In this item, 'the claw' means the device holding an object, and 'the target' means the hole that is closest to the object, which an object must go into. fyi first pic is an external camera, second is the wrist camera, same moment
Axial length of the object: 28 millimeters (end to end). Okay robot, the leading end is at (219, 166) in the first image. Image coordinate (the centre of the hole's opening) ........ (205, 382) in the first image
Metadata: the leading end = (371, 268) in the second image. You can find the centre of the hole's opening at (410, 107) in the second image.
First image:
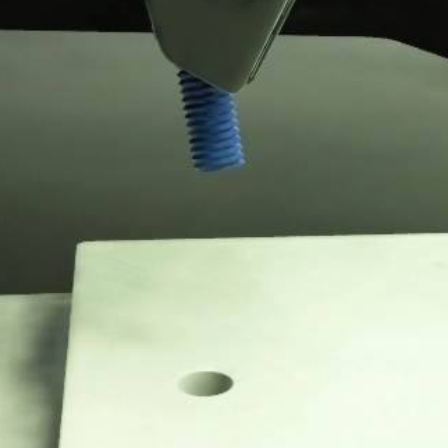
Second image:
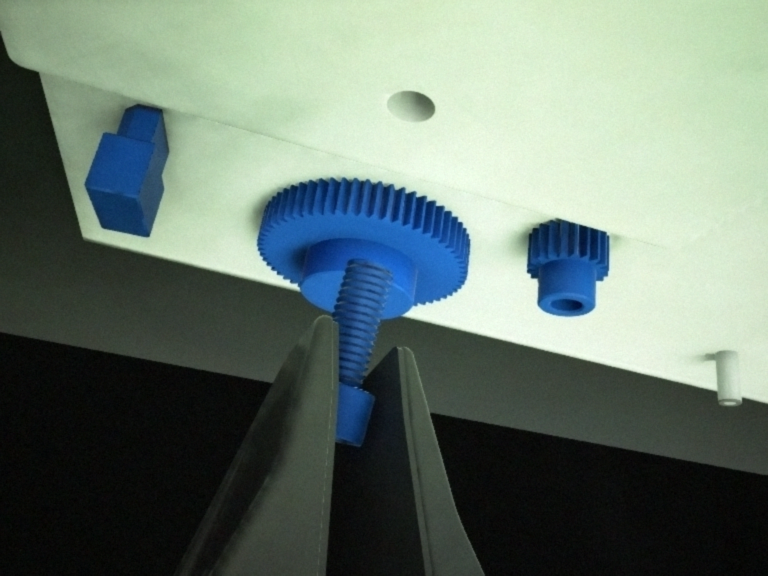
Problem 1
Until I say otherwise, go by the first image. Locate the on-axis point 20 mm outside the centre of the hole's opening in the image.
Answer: (205, 268)
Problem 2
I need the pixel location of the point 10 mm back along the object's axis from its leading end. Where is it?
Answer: (208, 102)
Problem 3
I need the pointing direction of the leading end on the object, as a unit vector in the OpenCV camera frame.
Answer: [0.13, 0.95, 0.29]
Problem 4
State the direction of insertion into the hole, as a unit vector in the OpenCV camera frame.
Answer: [-0.05, 0.94, 0.33]
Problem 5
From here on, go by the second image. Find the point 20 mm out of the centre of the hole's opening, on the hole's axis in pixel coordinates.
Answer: (396, 198)
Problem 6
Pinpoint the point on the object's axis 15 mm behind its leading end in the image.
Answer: (345, 355)
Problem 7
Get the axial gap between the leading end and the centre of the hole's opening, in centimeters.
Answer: 3.57 cm
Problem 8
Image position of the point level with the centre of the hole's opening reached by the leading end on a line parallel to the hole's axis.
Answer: (399, 95)
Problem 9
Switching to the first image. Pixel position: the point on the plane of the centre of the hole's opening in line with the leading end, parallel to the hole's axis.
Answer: (217, 373)
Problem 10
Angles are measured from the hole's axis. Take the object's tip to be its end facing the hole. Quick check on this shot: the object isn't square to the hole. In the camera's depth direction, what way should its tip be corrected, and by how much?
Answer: Away from the camera, 3.9°
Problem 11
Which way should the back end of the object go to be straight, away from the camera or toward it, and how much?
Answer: Toward the camera, 3.9 degrees.
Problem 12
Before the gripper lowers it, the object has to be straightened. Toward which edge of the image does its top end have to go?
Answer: Right
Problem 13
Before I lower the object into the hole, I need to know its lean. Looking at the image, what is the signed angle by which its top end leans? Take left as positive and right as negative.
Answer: 9.9°
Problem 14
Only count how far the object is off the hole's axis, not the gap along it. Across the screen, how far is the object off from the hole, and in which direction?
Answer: 2.0 mm to the right
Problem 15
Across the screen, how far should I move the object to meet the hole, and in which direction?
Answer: 2.0 mm to the left
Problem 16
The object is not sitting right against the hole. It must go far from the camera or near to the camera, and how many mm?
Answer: Near to the camera, by 3.3 mm.
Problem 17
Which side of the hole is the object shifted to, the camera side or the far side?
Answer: The far side, 3.3 mm.
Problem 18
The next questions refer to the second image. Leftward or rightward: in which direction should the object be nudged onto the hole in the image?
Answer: Rightward
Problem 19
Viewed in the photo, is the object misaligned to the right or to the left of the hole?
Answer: Left
